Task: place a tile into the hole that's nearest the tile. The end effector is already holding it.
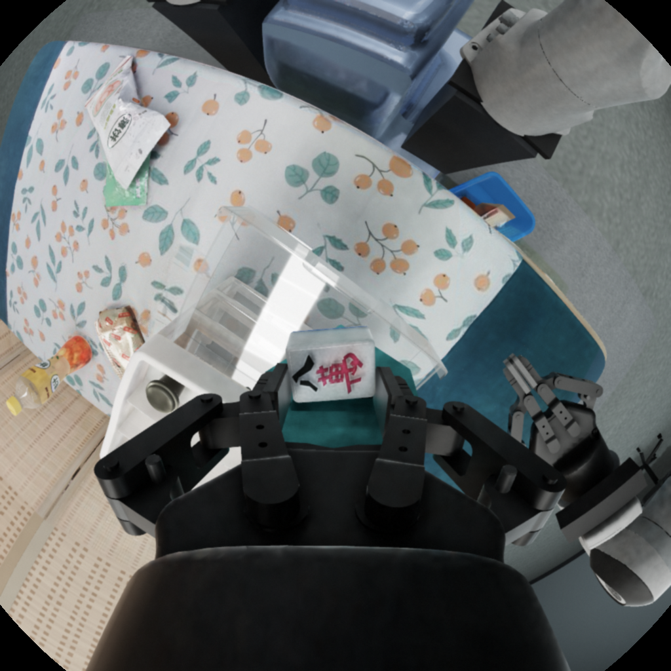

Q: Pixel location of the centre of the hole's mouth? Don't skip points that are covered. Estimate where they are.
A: (334, 396)

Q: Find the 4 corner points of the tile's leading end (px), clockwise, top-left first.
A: (297, 383), (369, 377), (375, 398), (294, 404)

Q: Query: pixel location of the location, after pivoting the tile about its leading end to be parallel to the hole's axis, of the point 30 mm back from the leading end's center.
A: (330, 342)

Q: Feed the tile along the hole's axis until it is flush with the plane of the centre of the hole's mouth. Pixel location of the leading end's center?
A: (334, 401)

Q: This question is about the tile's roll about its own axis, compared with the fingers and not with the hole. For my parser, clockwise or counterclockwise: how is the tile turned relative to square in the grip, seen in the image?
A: counterclockwise

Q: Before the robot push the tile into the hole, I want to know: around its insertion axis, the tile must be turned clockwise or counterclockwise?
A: Clockwise

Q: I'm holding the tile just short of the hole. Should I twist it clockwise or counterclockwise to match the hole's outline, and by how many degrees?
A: Clockwise, 5 degrees.

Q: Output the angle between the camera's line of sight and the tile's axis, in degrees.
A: 57 deg

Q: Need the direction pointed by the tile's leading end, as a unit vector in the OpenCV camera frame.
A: [0.07, 0.92, 0.37]

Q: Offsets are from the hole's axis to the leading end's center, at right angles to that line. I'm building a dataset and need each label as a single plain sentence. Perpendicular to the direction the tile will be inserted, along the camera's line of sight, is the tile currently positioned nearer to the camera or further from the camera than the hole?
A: It is positioned nearer to the camera.

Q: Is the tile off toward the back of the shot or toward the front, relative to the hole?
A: Toward the front

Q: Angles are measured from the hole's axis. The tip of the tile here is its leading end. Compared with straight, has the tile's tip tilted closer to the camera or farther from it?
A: Closer to the camera.

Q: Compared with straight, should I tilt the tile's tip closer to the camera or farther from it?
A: Farther from the camera.

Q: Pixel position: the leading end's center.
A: (334, 390)

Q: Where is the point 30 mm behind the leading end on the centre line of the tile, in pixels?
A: (329, 341)

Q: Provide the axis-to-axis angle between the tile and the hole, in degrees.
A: 4 deg
